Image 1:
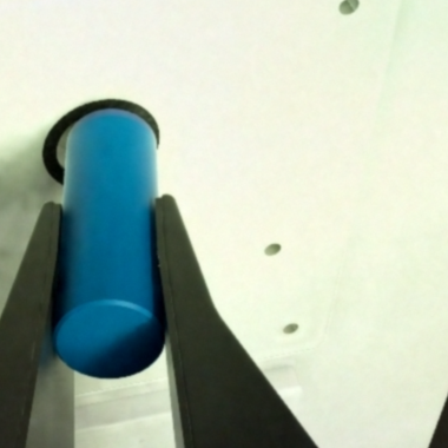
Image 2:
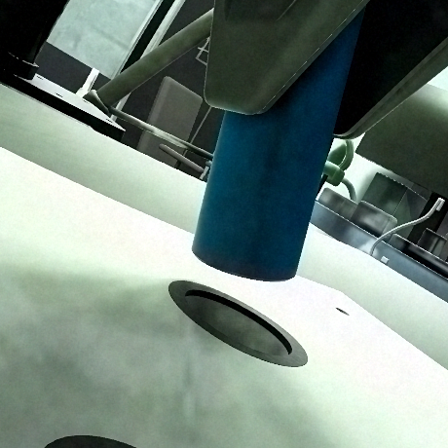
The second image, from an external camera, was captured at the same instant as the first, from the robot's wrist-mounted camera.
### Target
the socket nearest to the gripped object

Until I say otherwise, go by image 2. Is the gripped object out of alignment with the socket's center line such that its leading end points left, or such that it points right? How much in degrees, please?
14° right
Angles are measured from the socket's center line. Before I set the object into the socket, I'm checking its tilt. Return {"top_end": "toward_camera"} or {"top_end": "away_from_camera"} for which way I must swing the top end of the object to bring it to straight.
{"top_end": "away_from_camera"}
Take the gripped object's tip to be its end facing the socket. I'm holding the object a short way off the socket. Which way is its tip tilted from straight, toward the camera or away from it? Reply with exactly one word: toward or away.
away
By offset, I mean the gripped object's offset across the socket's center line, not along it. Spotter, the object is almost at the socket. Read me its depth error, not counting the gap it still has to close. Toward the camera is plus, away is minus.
-5.0 mm
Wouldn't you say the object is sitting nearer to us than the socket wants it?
No
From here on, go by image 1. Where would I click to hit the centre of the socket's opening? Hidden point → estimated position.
(101, 146)
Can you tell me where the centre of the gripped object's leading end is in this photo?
(111, 144)
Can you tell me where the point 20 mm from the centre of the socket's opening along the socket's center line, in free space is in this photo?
(127, 221)
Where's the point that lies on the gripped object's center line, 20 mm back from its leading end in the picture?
(111, 215)
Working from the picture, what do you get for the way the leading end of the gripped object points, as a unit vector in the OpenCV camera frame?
[0.00, -0.63, 0.78]
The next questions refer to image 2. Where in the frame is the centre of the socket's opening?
(239, 321)
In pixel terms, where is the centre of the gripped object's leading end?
(242, 264)
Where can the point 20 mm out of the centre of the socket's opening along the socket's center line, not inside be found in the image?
(307, 200)
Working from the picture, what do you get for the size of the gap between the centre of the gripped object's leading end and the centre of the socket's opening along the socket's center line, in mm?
6.7
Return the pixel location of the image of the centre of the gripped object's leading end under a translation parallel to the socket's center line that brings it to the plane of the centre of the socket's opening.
(221, 301)
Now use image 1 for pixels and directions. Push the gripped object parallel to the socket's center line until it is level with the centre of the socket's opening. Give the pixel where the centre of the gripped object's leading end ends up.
(103, 121)
